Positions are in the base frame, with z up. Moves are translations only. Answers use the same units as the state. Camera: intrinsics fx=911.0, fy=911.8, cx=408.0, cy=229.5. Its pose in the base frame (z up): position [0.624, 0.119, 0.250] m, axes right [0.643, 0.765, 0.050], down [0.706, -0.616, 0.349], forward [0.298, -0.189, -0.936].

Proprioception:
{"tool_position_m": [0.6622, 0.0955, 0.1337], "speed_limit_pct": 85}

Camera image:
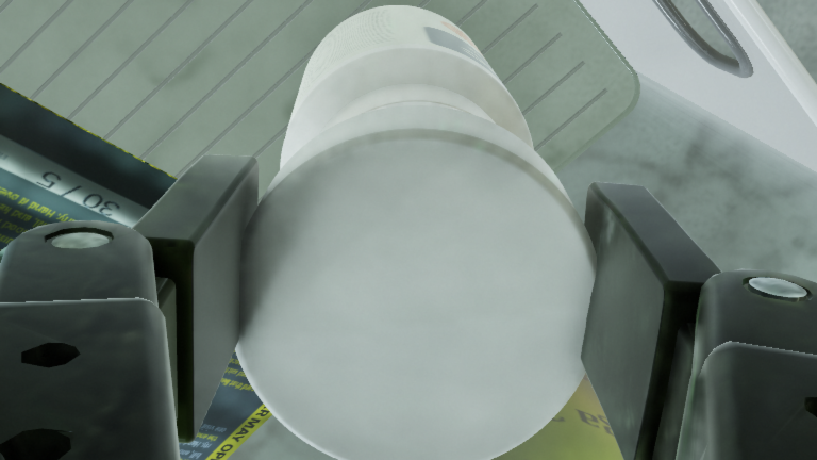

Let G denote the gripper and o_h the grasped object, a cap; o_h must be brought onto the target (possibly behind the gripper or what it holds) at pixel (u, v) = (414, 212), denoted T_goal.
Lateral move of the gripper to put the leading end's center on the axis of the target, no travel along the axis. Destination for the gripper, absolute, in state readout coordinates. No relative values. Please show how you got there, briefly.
Now at [0.6622, 0.0955, 0.1337]
Move by [0.0044, -0.0011, 0.0000]
x: 0.6622 + 0.0044 = 0.6666
y: 0.0955 - 0.0011 = 0.0944
z: 0.1337 + 0.0000 = 0.1337
Final answer: [0.6666, 0.0944, 0.1337]
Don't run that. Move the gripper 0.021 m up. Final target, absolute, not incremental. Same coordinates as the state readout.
[0.6622, 0.0955, 0.1547]
